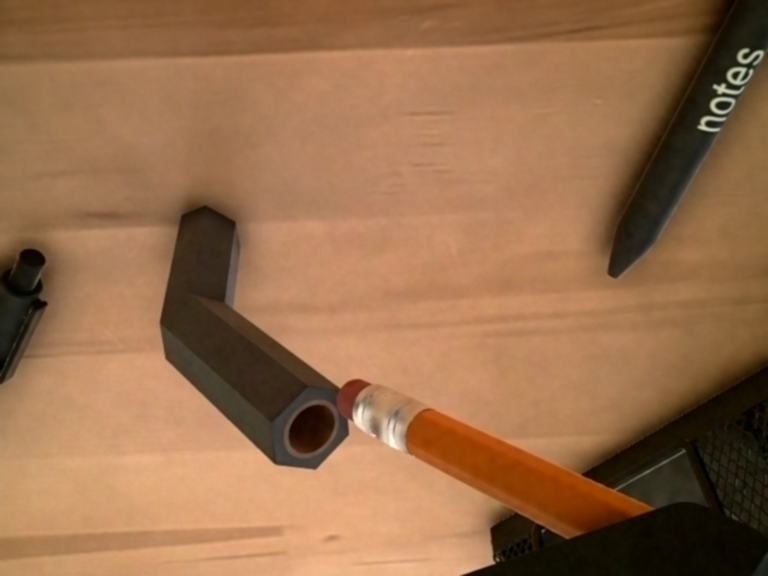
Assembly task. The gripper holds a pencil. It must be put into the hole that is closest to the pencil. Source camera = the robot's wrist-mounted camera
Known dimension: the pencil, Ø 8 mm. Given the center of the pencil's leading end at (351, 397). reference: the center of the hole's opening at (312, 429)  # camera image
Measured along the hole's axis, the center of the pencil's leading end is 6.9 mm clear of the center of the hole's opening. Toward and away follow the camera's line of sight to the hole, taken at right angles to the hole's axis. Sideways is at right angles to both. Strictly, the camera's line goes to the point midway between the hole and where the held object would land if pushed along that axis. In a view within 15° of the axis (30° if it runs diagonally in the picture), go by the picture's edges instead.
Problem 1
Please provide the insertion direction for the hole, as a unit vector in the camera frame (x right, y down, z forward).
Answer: [-0.57, -0.31, 0.76]

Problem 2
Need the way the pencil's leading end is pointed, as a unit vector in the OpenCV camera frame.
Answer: [-0.62, -0.20, 0.76]

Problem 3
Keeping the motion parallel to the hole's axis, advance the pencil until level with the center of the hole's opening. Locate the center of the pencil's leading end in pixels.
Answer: (328, 380)

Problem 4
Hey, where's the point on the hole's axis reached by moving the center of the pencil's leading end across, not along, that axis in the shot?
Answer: (333, 447)

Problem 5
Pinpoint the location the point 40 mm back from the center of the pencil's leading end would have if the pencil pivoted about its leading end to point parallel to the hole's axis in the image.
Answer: (520, 522)

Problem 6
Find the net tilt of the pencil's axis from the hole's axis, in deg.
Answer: 7 degrees
